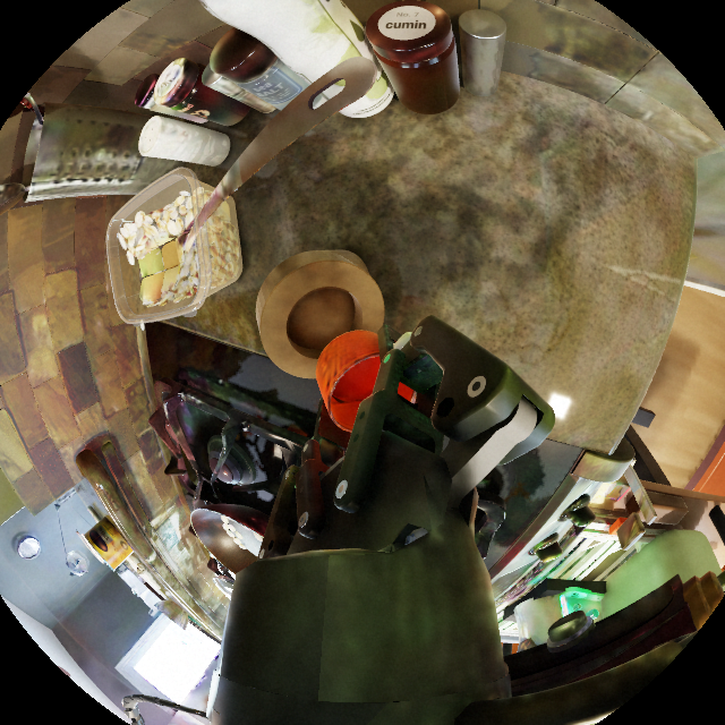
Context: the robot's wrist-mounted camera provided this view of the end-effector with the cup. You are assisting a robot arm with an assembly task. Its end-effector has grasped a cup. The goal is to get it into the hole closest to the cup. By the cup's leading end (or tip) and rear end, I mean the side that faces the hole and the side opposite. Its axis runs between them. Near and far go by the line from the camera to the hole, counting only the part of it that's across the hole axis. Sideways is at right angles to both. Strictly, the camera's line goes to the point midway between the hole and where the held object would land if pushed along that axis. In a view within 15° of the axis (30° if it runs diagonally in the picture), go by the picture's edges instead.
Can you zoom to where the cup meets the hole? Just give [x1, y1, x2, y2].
[230, 260, 430, 460]
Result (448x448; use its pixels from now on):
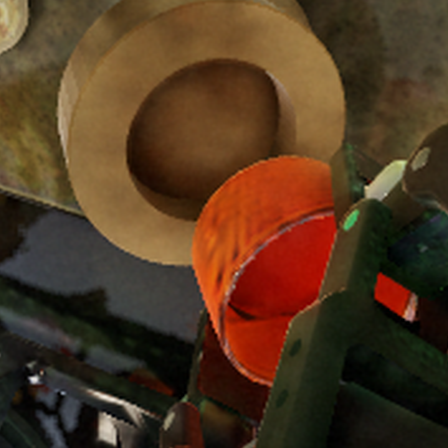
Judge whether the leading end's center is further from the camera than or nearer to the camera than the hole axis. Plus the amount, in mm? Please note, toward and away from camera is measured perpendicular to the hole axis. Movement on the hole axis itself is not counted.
21.6 mm further
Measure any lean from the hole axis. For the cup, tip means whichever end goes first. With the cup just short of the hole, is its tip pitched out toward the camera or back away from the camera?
Back away from the camera
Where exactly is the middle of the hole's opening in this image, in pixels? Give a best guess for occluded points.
(214, 144)
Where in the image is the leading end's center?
(277, 236)
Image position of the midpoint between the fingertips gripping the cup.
(301, 243)
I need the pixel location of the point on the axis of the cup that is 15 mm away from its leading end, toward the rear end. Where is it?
(296, 264)
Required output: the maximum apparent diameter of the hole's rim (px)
179
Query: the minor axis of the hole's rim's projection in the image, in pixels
153
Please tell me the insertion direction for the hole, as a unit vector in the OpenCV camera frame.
[-0.39, -0.53, 0.75]
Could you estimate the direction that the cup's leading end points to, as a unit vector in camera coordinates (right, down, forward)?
[-0.36, -0.48, 0.80]
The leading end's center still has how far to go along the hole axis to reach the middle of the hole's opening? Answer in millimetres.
24.6 mm
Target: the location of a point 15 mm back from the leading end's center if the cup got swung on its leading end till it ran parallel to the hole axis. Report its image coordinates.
(298, 266)
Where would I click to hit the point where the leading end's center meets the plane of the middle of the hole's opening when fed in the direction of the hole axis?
(247, 193)
